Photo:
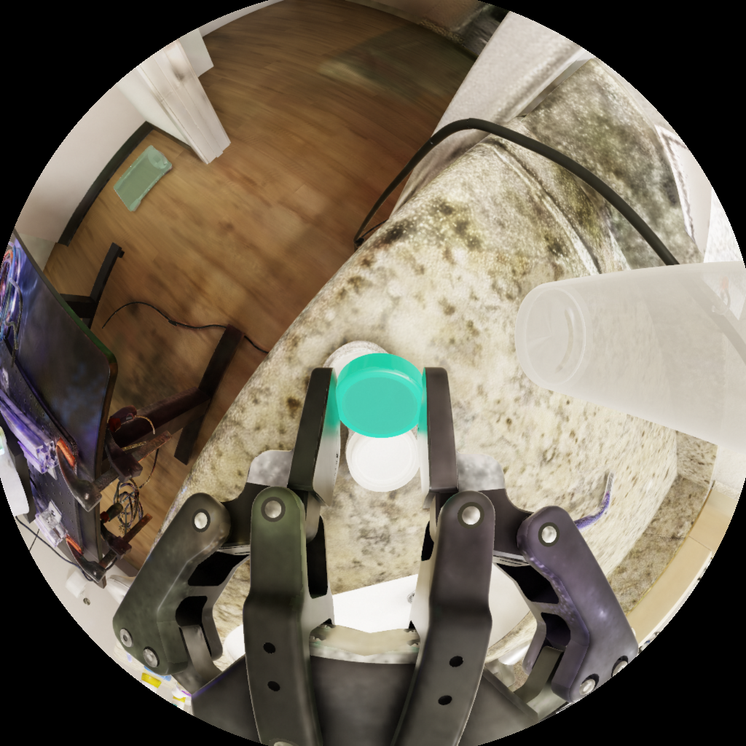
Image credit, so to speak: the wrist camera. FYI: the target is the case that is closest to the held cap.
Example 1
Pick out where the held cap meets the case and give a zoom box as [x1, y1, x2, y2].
[280, 290, 450, 460]
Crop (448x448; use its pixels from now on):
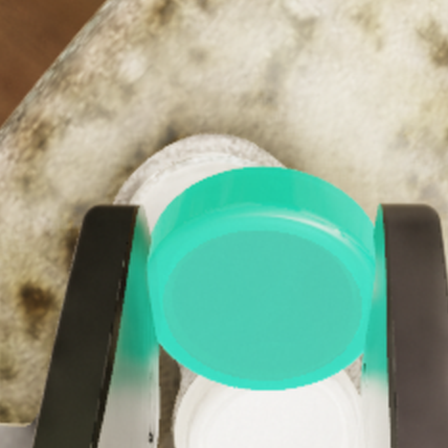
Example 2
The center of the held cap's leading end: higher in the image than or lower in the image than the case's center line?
lower
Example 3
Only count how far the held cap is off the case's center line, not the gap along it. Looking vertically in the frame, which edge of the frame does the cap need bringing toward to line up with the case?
The top edge
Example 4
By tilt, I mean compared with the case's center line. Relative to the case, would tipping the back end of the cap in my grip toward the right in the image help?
Yes
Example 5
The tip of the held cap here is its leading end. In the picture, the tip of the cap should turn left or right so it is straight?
left
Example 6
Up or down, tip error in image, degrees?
Up 26°
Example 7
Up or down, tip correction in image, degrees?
Down 26°
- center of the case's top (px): (214, 250)
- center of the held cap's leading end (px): (264, 268)
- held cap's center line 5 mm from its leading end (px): (263, 293)
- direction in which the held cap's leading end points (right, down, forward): [0.06, -0.56, 0.83]
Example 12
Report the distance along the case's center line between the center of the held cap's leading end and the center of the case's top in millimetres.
Hard to tell when looking along the axis: about 2 to 13 mm. A look from the side would settle it.
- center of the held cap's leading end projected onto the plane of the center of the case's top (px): (253, 253)
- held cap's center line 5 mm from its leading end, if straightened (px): (271, 277)
